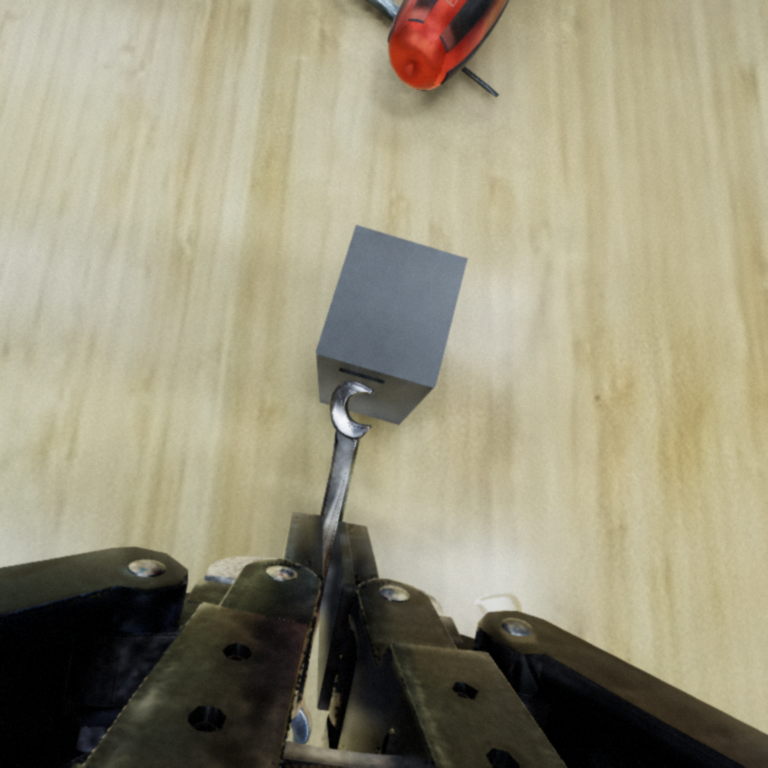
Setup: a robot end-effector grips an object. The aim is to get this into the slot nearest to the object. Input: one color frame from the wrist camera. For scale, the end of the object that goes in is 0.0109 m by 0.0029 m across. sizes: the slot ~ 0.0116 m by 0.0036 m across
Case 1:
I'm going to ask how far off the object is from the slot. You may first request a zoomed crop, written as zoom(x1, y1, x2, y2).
zoom(230, 300, 460, 530)
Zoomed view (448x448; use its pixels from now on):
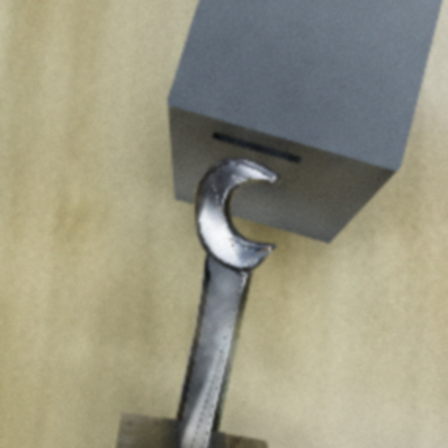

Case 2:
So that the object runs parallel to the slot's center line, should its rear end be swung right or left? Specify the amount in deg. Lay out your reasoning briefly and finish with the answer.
Leading end at (250, 159)
30 mm back along its center line: (198, 403)
If it were straight, that would be at (178, 408)
The difference has a component of 19.0 px right
At about 8.62 px/mm, that's 19.0 / 8.62 = 2.2 mm
Its rear end leans asin(2.2 / 30) = 4° that way, so its leading end points left
=> 4 degrees left

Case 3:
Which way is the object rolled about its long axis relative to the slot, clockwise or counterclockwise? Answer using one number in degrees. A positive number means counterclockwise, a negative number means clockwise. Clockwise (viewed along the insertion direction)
+9

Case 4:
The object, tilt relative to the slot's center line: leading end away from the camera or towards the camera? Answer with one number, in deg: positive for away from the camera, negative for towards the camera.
-15

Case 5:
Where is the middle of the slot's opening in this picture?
(257, 147)

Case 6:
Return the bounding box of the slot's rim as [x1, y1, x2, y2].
[212, 132, 303, 163]

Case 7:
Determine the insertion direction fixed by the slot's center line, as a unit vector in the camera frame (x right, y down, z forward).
[0.26, -0.93, 0.25]

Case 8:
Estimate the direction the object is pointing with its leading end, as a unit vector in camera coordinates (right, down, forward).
[0.21, -0.98, -0.01]

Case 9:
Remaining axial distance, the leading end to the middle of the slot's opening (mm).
2.5 mm

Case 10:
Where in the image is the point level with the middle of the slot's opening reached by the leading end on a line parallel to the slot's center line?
(256, 139)

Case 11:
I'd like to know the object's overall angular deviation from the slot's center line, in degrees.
15
